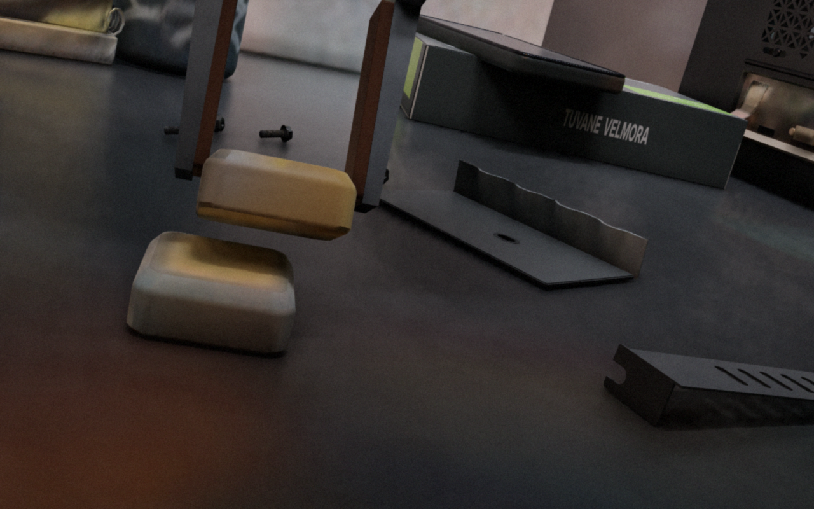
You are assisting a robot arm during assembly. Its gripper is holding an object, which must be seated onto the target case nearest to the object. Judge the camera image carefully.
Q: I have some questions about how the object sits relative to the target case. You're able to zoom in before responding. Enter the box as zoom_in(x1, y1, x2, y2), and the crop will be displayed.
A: zoom_in(80, 60, 460, 440)
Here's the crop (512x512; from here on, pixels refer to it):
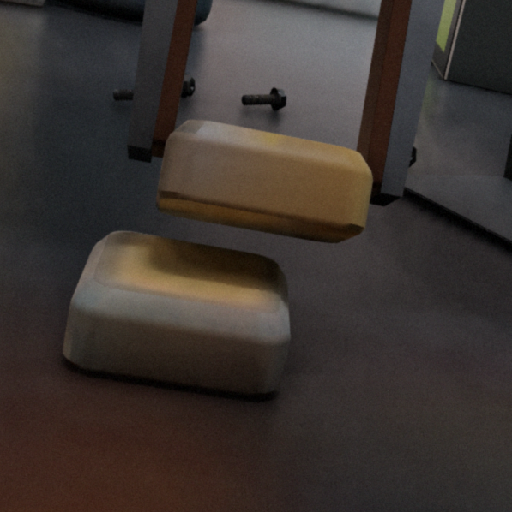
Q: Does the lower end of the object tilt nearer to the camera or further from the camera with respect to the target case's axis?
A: Nearer
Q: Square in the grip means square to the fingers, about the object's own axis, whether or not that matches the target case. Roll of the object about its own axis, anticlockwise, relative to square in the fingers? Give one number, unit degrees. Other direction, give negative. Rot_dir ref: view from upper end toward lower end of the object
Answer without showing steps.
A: 0.4
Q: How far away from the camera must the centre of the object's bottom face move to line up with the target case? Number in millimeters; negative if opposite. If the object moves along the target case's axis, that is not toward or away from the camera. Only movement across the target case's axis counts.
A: -9.5
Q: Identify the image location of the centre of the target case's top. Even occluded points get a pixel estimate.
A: [191, 268]
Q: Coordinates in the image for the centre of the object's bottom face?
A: [255, 222]
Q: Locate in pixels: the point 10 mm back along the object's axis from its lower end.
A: [265, 164]
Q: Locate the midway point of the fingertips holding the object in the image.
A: [264, 171]
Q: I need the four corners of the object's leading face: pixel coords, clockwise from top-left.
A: [156, 194], [369, 233], [336, 245], [154, 213]
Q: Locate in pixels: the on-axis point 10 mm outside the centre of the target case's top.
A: [202, 210]
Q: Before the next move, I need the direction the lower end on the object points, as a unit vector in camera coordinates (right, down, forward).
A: [-0.16, 0.98, -0.08]
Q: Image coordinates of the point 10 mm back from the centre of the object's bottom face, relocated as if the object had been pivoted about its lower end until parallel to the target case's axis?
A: [266, 166]
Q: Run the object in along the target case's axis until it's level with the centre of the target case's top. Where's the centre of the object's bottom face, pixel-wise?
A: [247, 259]
